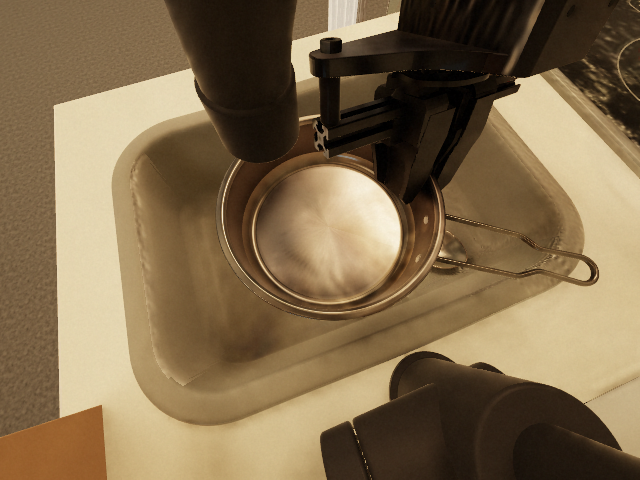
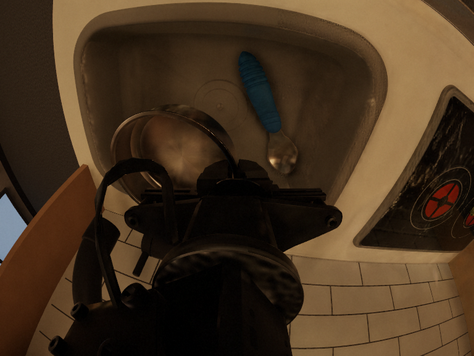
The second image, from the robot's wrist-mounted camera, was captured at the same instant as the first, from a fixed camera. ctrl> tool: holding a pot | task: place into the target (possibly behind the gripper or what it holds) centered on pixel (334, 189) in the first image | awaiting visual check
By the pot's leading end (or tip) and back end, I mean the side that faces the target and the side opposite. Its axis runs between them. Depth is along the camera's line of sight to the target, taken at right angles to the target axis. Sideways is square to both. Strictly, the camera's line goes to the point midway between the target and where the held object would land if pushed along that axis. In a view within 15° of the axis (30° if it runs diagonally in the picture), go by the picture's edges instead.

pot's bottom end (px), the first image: (328, 227)
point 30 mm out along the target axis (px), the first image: (336, 155)
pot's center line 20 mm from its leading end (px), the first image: (329, 210)
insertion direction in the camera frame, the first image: [0.02, 0.34, 0.94]
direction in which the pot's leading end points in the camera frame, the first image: [-0.01, 0.34, 0.94]
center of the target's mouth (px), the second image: (198, 133)
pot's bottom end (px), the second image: (182, 155)
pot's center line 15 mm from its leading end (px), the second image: (175, 166)
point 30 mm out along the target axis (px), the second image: (182, 155)
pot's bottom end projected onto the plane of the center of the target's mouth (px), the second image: (183, 154)
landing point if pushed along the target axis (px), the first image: (328, 228)
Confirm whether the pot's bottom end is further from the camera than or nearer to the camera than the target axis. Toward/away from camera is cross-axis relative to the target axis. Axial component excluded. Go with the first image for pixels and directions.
nearer
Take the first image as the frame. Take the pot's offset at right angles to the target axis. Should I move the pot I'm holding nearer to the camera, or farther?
I should move it farther.
